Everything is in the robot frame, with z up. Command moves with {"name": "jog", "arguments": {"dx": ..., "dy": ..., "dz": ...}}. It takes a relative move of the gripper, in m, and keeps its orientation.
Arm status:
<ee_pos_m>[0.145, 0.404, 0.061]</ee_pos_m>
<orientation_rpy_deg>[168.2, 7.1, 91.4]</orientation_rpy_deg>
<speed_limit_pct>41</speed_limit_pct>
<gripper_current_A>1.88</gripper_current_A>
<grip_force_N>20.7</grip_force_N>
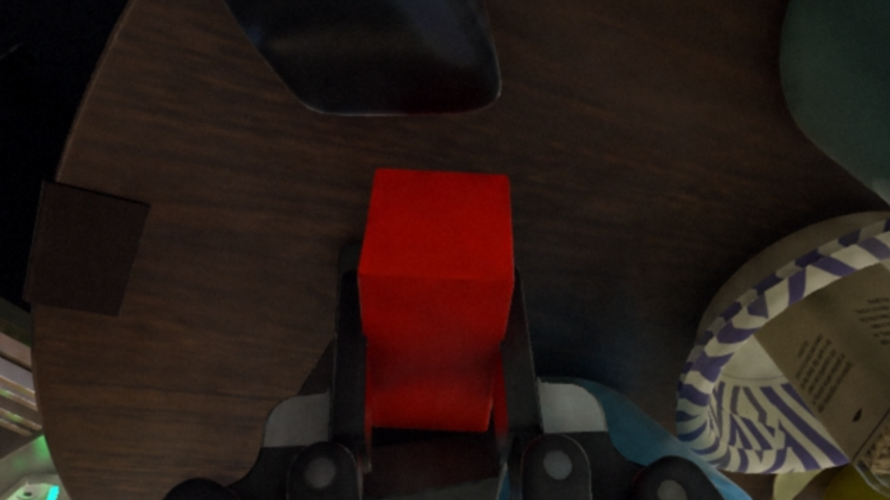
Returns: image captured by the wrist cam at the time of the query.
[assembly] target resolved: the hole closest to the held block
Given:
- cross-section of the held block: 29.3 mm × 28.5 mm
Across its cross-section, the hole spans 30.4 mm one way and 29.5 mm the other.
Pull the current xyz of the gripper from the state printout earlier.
[0.145, 0.404, 0.061]
